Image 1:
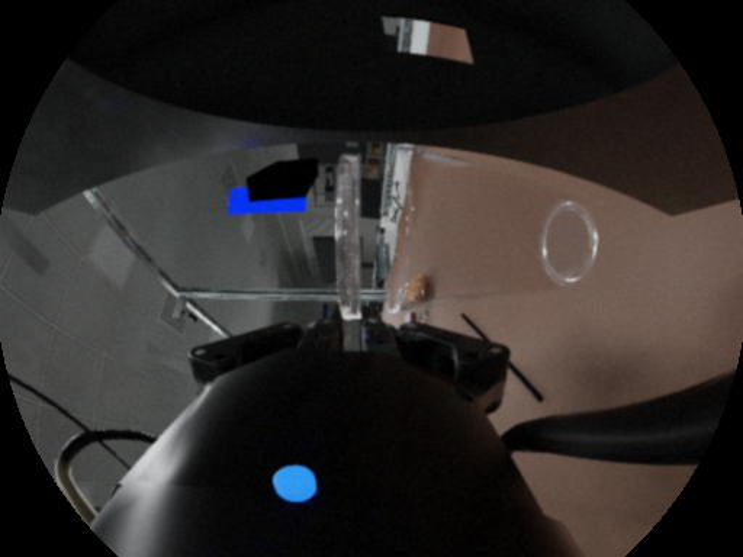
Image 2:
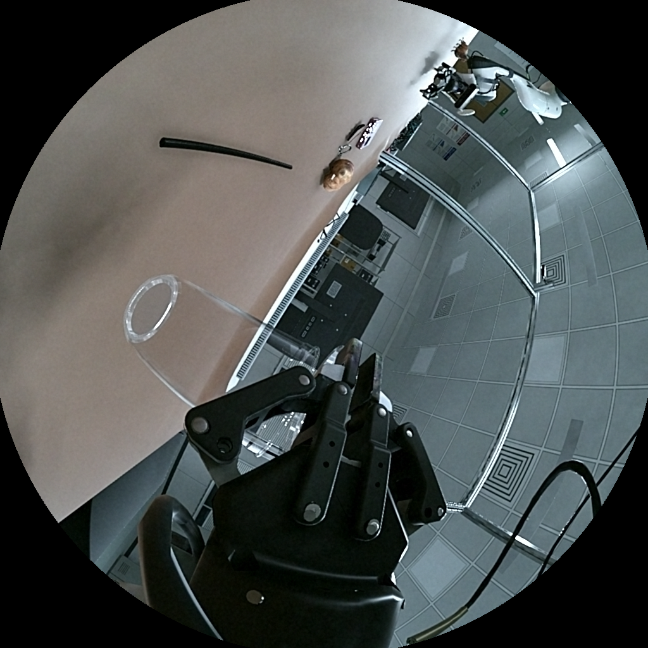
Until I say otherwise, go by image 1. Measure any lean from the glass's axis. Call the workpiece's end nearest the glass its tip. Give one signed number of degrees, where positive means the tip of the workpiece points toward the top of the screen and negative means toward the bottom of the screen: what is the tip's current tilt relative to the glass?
2

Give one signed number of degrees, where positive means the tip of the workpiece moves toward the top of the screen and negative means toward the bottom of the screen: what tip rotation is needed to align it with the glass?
-2

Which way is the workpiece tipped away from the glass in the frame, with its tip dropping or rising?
rising

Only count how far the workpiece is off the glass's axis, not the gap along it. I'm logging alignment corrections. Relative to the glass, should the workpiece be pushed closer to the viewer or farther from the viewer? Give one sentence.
It should be pushed closer to the viewer.

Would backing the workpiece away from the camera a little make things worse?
Yes

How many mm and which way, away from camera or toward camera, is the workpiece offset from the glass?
9.0 mm away from the camera.

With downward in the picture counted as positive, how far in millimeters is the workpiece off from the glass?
+4.8 mm
